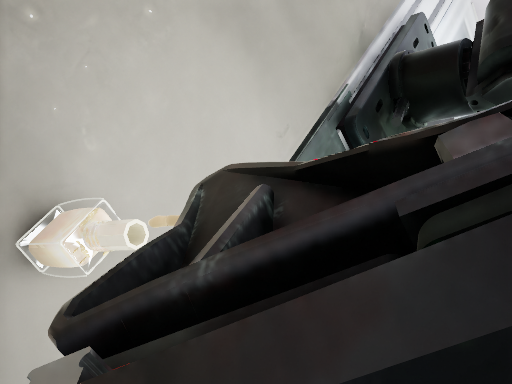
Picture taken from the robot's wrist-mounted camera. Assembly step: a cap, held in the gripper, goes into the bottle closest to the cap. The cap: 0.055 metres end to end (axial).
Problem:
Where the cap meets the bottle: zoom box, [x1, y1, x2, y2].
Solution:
[90, 160, 230, 300]
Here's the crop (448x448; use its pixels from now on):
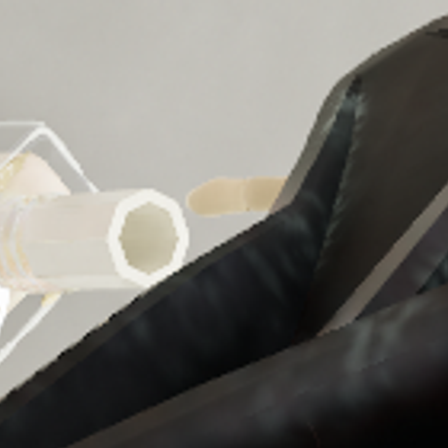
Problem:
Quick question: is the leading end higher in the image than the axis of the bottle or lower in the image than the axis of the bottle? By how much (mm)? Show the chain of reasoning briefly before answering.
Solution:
Leading end at x=194, y=198, bottle at x=148, y=238
Gap along the axis ≈ 18.8 mm
Pushed straight in, it lands at x=87, y=205
Its miss has a component of 35.5 px toward the top of the picture
Scale that way ≈ 9.01 px/mm
Offset = 35.5 / 9.01 = 3.9 mm
Answer: 3.9 mm higher
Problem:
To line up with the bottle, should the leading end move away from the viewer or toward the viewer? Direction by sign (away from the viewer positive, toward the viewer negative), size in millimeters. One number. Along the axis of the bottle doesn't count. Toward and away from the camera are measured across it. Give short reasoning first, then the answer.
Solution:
Leading end at x=194, y=198, bottle at x=148, y=238
Gap along the axis ≈ 18.8 mm
Pushed straight in, it lands at x=87, y=205
Its miss has a component of 60.0 px toward the viewer
Scale that way ≈ 7.58 px/mm
Offset = 60.0 / 7.58 = 7.9 mm
Answer: 7.9
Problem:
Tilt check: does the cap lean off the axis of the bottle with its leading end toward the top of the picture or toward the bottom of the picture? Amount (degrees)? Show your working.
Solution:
Leading end at x=194, y=198
10 mm back along its center line: x=255, y=194
If it were straight, that would be at x=257, y=194
The difference has a component of 0.3 px toward the top of the picture
At about 10.19 px/mm, that's 0.3 / 10.19 = 0.0 mm
Its tail end leans asin(0.0 / 10) = 0° that way
Answer: 0°
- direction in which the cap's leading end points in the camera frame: [-0.73, 0.08, 0.68]
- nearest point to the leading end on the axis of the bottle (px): x=256, y=233
